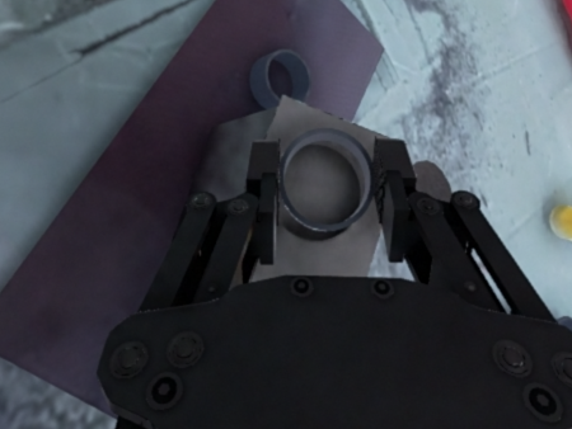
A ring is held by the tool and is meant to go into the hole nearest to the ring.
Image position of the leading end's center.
[324, 181]
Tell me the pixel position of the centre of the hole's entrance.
[315, 189]
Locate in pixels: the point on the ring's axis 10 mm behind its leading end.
[326, 178]
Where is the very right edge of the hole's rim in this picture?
[363, 189]
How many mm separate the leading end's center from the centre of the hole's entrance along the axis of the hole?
Hard to tell from nearly end-on: roughly 0 to 19 mm. A look from the side would help.
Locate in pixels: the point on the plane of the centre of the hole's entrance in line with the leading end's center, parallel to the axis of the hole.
[323, 184]
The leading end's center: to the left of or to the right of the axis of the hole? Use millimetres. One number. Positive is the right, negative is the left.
3
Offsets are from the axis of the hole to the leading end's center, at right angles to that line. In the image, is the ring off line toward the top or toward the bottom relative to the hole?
Toward the top
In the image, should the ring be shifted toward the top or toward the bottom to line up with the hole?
Toward the bottom
